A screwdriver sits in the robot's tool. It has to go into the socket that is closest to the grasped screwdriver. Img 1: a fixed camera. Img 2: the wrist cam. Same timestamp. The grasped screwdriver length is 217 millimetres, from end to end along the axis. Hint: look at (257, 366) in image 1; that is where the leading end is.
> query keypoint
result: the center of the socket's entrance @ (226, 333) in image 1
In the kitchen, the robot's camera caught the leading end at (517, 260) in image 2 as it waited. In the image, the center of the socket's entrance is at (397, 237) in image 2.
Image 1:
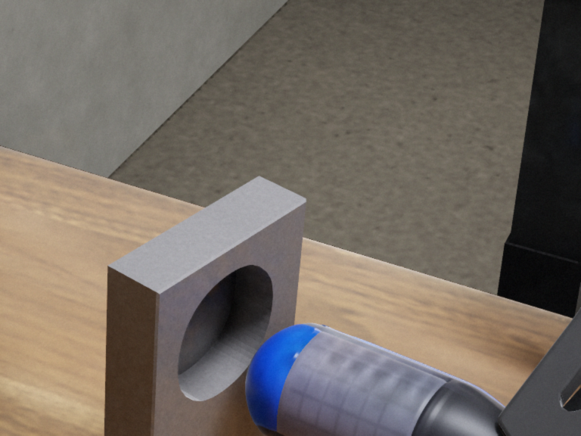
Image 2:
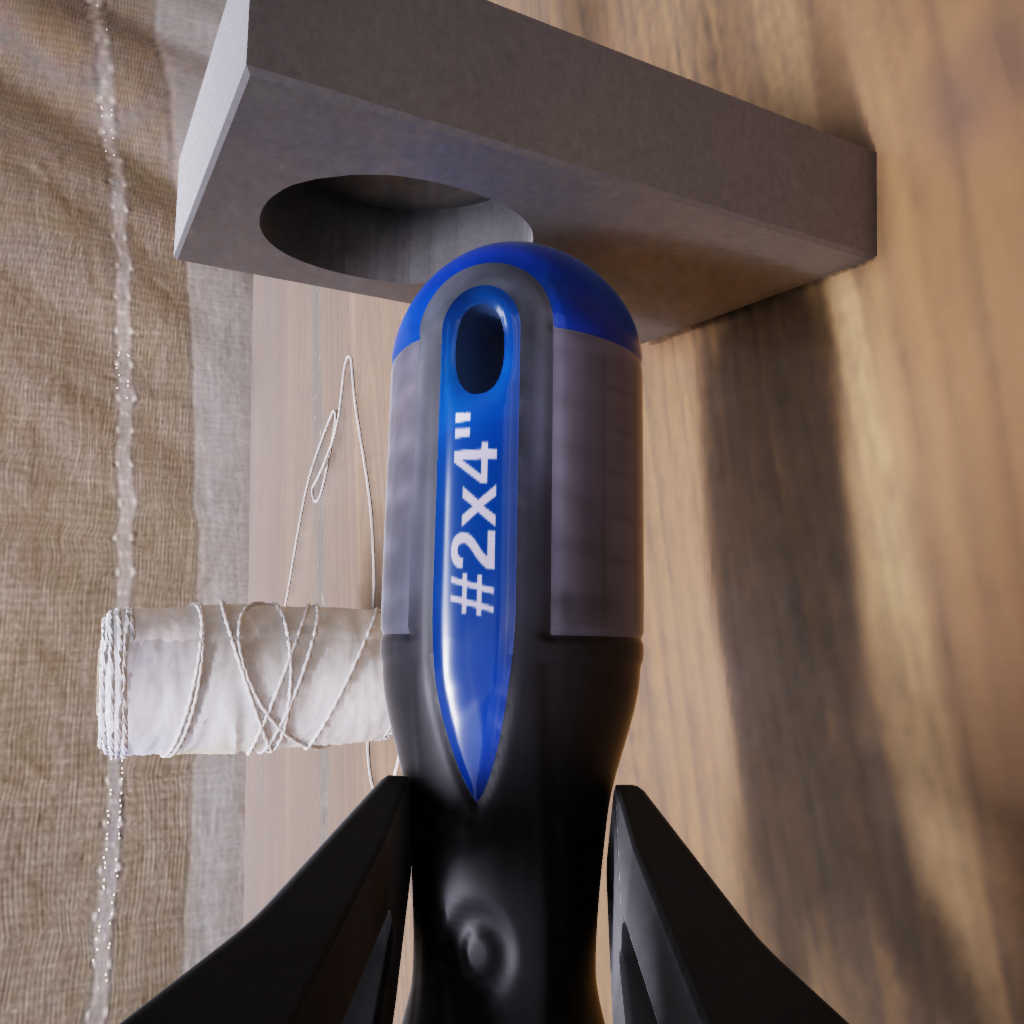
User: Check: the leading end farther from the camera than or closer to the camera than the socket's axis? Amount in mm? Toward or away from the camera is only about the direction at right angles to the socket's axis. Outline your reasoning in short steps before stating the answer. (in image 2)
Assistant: Image 2: leading end at (517, 260), socket at (397, 237)
Image 1: leading end at (257, 366), socket at (226, 333)
Let g be the gap along the axis, d the offset away from image 2's camera, and s the offset to the right in image 2
s ≈ 17.1 mm
In image 2 it looks 1.7 mm out along the axis: 0.93 g + 0.37 d - 0.03 s = 1.7
In image 1 it looks 3.6 mm across the axis (down is positive): 0.92 d + 0.38 s = 3.6
Solving: g = 3.6 mm, d = -3.2 mm
Final answer: 3.2 mm closer
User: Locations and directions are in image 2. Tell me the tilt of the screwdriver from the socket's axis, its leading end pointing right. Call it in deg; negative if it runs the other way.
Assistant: 0
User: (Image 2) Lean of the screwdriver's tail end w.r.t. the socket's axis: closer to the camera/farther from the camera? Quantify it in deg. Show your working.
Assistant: If it were straight, the screwdriver would be seen about 69° from end-on
It's seen about 63° from end-on
Its tail end leans 69 - 63 = 6° closer to the camera, so its leading end points farther from the camera
Final answer: 6° closer
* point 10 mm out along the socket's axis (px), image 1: (257, 350)
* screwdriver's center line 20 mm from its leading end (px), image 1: (322, 393)
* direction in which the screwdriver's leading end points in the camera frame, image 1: [-0.84, -0.31, 0.44]
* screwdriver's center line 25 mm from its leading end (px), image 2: (514, 433)
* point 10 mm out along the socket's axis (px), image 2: (395, 306)
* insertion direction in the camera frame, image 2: [0.03, -1.00, 0.07]
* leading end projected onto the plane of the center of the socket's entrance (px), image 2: (518, 236)
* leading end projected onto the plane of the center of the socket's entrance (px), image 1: (247, 360)
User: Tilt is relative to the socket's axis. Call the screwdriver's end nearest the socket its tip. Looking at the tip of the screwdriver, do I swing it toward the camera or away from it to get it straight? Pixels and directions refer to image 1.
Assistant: Away
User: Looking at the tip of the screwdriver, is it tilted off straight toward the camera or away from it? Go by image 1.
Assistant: Toward
